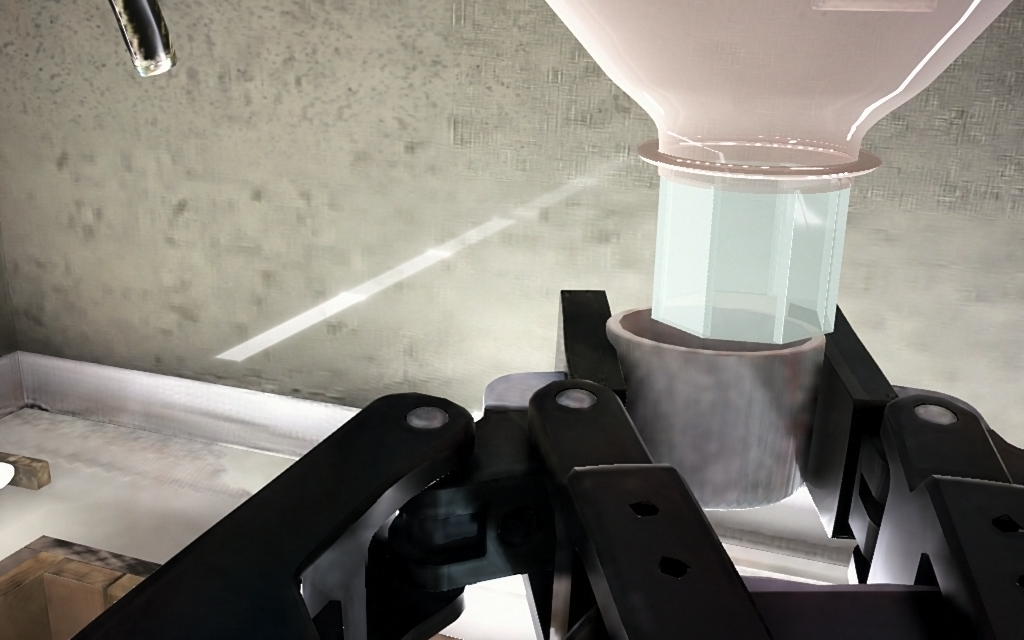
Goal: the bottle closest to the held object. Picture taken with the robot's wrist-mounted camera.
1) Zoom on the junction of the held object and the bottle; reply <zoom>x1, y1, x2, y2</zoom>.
<zoom>520, 170, 880, 530</zoom>
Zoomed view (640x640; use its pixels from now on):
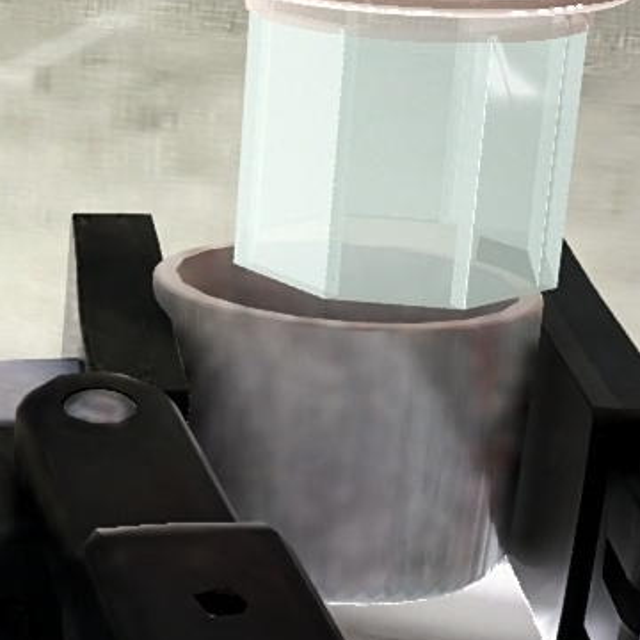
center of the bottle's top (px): (390, 255)
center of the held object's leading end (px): (345, 276)
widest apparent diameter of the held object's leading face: 391 px
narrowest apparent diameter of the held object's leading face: 88 px
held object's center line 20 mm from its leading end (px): (325, 501)
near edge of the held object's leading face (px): (339, 325)
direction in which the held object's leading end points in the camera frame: [0.04, -0.97, -0.24]
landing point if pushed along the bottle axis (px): (348, 244)
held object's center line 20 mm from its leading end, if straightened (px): (327, 495)
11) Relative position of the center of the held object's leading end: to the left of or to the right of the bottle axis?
left
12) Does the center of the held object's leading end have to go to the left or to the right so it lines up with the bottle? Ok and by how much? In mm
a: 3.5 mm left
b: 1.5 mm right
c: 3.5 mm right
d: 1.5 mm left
c
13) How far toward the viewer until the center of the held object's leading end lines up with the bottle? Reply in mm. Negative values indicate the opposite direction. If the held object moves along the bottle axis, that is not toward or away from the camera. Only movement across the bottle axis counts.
2.3
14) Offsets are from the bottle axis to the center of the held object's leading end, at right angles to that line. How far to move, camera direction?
2.3 mm toward the camera.
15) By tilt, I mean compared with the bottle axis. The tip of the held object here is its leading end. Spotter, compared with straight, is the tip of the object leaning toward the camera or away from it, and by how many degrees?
Away from the camera, 4°
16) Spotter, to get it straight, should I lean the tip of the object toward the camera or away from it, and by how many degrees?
Toward the camera, 4°
